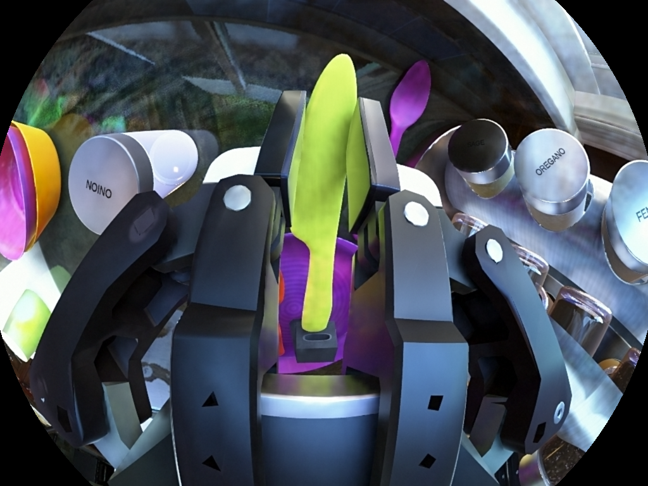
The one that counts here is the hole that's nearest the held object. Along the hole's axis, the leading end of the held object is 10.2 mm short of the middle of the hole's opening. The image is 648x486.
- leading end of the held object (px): [314, 330]
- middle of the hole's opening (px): [317, 337]
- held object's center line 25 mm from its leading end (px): [315, 315]
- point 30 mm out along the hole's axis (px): [319, 318]
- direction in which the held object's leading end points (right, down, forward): [-0.08, 0.72, 0.69]
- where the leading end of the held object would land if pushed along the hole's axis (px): [313, 336]
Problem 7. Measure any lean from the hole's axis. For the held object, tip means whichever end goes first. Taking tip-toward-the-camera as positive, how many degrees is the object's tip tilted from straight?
-5 degrees
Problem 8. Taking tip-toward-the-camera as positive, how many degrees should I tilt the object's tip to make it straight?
5 degrees
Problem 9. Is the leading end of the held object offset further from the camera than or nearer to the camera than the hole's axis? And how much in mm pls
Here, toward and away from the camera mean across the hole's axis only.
0 mm
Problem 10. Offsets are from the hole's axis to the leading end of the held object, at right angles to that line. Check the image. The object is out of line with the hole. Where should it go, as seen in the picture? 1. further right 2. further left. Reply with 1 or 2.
1
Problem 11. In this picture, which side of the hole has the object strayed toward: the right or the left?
It has strayed toward the left.
